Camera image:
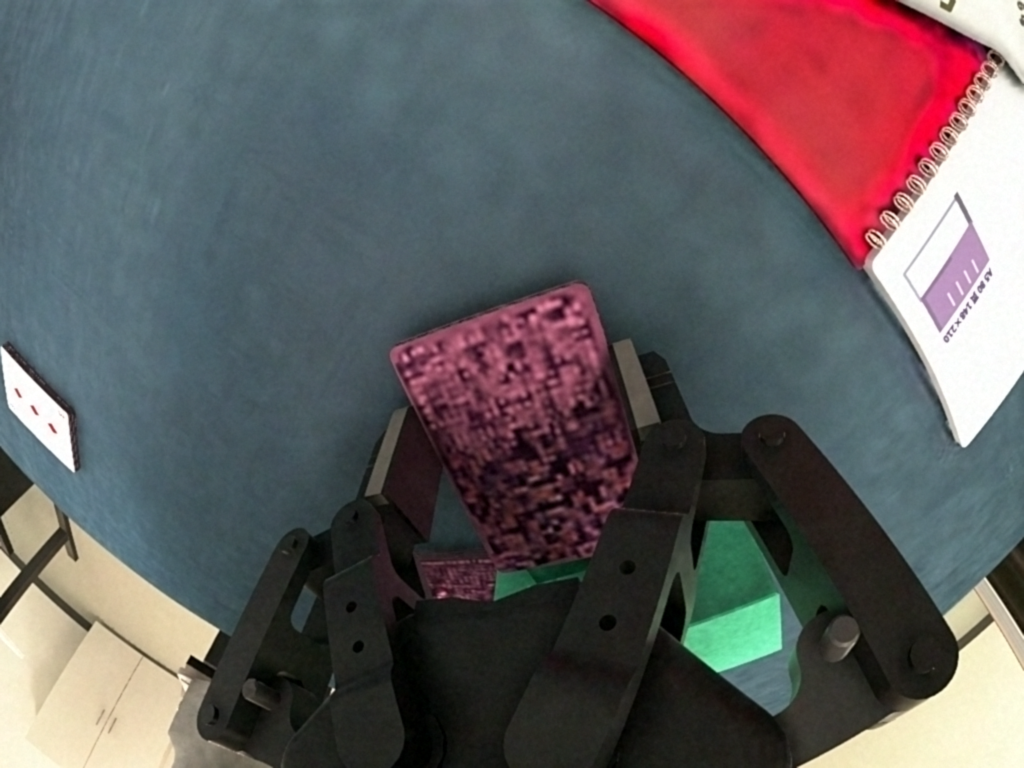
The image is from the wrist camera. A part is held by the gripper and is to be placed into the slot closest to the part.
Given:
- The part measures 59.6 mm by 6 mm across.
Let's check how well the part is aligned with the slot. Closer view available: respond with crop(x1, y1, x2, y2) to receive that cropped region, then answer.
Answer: crop(280, 310, 720, 750)
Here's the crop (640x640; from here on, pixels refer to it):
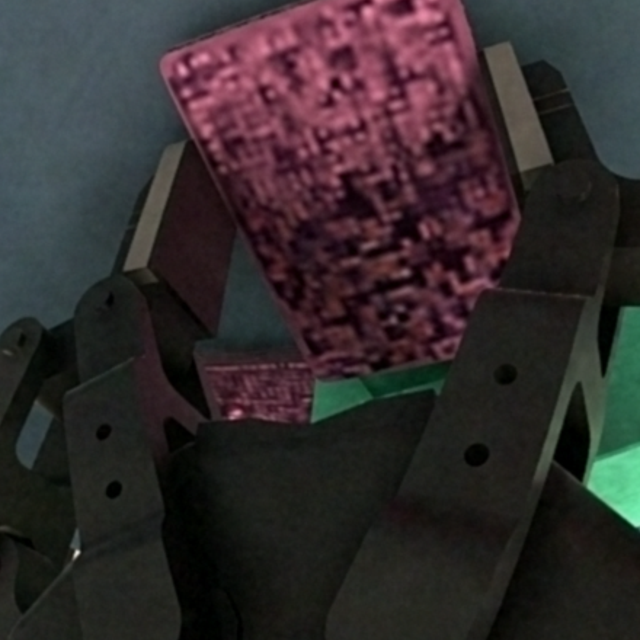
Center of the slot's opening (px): (470, 357)
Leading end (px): (433, 354)
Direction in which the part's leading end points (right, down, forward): [0.35, 0.88, 0.32]
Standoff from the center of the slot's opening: 7.2 mm
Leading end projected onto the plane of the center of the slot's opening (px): (443, 371)

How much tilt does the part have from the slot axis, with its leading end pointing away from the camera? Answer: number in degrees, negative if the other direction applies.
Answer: -3

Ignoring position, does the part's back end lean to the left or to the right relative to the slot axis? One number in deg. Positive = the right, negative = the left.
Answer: 7

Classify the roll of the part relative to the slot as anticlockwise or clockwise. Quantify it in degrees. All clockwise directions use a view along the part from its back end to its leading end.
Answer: Clockwise, 1°
